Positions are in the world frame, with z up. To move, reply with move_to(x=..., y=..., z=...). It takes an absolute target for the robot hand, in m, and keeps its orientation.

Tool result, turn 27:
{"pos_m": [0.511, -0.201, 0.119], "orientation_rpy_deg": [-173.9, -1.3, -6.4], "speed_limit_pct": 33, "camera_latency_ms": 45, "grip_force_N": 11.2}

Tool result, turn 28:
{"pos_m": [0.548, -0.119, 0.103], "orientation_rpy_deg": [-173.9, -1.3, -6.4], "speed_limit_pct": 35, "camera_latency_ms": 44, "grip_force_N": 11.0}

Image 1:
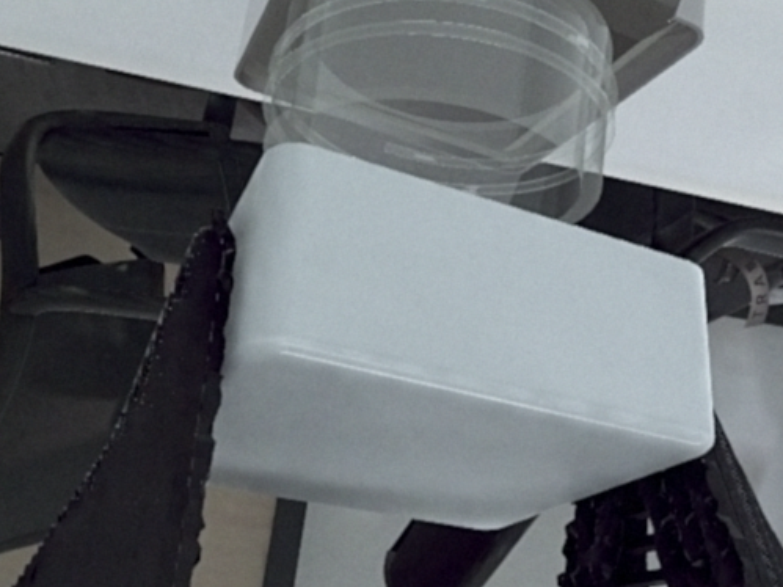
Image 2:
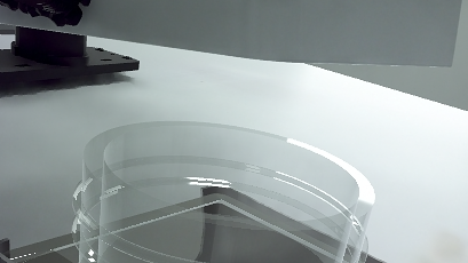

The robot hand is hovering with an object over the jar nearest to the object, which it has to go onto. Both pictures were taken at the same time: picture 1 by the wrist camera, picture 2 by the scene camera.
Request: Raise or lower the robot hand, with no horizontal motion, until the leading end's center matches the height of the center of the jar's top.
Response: move_to(x=0.548, y=-0.119, z=0.082)
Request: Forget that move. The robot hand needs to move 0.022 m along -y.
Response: move_to(x=0.548, y=-0.141, z=0.103)
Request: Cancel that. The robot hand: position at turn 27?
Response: [0.511, -0.201, 0.119]
